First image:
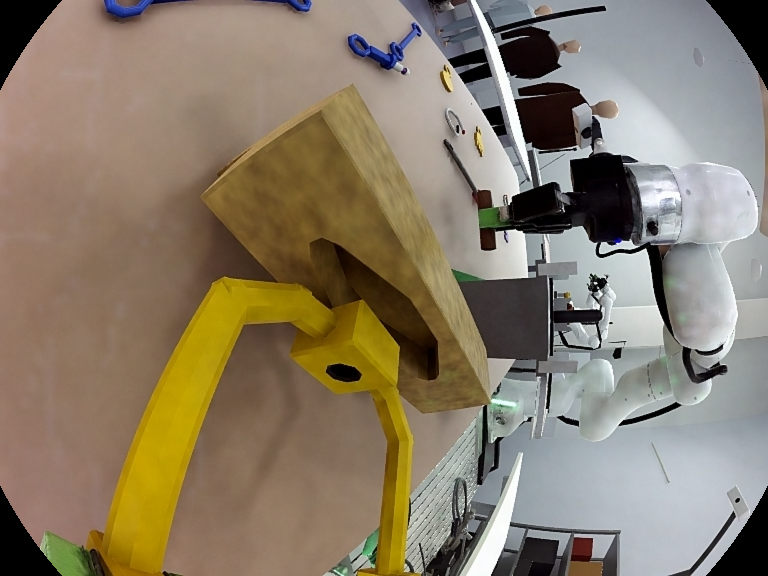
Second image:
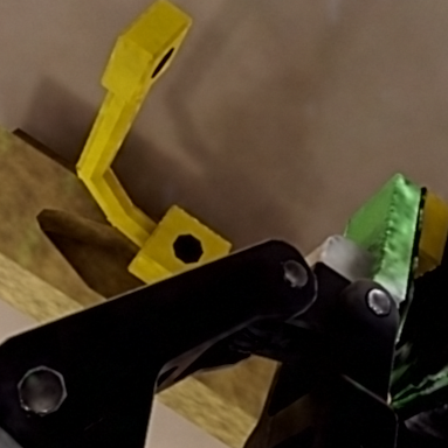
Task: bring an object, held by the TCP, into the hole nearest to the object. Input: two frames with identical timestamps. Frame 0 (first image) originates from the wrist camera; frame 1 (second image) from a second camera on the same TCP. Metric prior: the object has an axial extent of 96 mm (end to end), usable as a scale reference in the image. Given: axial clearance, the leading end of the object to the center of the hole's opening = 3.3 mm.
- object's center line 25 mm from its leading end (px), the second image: (197, 238)
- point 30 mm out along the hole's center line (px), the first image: (381, 414)
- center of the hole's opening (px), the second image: (139, 277)
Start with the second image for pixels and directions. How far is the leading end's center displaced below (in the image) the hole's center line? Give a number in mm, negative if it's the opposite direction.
-5.6
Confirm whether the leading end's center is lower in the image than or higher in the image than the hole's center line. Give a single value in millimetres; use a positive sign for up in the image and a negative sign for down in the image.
+5.6
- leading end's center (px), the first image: (351, 331)
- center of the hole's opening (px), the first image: (389, 330)
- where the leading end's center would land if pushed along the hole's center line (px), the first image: (353, 323)
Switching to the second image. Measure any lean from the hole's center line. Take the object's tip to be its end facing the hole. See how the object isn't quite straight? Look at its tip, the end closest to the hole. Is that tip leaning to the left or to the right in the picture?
Left
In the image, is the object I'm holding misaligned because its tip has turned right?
No
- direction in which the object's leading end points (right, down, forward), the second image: [-0.43, 0.51, 0.74]
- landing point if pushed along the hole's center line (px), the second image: (170, 268)
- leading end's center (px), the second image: (173, 265)
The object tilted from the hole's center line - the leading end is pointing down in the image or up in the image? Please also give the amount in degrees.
3 degrees up
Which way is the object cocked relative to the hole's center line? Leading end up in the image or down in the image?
up
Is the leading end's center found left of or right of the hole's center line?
right
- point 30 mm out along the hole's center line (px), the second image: (161, 241)
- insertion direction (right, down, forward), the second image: [-0.39, 0.56, 0.73]
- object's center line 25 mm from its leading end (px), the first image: (338, 400)
